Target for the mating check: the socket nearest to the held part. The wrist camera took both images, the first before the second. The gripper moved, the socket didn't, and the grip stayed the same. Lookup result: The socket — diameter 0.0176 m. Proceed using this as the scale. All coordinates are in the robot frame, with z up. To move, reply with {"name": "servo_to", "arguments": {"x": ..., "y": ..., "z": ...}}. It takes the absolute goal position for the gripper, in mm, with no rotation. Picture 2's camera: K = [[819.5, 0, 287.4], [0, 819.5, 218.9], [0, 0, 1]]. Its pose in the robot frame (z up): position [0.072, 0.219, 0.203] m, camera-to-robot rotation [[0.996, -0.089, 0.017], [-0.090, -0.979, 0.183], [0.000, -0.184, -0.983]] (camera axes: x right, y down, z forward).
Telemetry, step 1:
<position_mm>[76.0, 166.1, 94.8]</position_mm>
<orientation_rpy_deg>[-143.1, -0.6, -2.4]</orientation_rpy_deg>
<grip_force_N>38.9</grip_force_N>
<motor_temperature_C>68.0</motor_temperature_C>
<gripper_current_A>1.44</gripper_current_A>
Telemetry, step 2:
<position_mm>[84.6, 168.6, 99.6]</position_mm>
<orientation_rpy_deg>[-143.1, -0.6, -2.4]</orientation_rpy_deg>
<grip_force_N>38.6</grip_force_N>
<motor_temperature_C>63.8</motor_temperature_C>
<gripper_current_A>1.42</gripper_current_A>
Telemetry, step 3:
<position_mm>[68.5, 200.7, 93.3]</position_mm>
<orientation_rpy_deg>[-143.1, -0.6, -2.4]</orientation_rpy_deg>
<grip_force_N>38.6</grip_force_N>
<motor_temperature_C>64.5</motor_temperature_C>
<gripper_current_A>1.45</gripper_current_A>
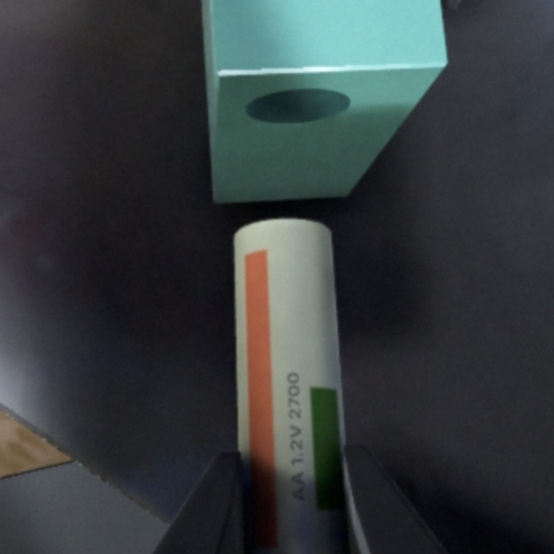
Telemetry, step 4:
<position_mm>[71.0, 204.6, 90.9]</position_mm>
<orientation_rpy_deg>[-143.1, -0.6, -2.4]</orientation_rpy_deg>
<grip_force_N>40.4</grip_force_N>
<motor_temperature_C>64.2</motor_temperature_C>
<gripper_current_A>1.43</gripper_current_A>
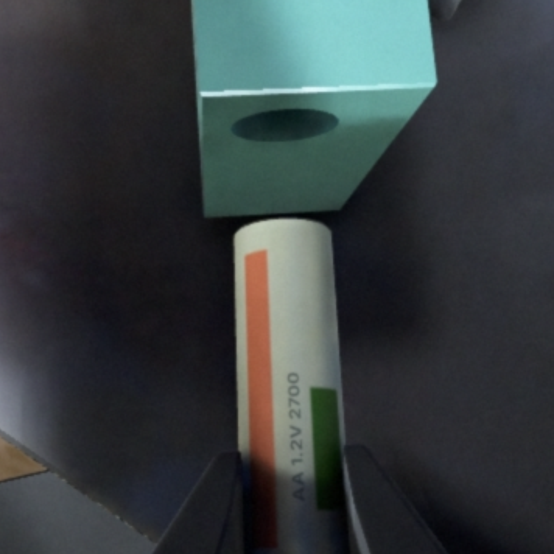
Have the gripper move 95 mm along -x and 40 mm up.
{"name": "servo_to", "arguments": {"x": -24.0, "y": 204.6, "z": 130.9}}
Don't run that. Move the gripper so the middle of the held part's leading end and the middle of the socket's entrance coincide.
{"name": "servo_to", "arguments": {"x": 73.0, "y": 223.6, "z": 81.1}}
